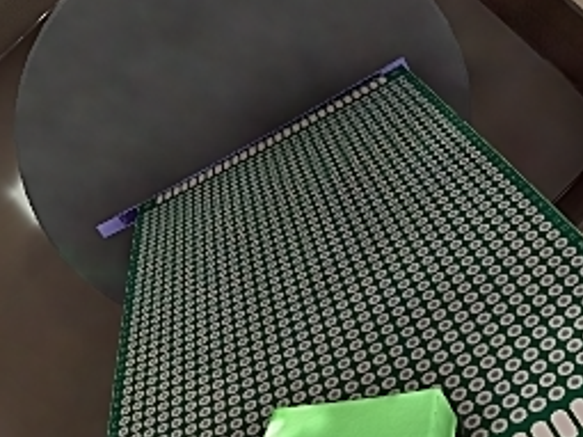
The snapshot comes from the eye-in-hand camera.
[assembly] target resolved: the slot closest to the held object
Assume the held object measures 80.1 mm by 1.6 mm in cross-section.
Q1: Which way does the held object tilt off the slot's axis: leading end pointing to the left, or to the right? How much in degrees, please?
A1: left, 1°
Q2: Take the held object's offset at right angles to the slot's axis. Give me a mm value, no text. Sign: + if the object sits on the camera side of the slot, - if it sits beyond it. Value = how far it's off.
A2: 3.3
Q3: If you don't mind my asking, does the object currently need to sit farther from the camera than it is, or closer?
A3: farther
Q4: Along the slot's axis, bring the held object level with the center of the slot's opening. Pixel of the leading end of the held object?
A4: (269, 136)
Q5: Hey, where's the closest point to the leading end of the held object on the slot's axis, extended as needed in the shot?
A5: (249, 155)
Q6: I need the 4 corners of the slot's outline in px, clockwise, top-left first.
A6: (117, 216), (380, 71), (386, 82), (124, 226)
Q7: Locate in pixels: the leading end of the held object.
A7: (269, 139)
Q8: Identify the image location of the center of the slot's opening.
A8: (248, 153)
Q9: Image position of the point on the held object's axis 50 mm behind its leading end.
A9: (298, 236)
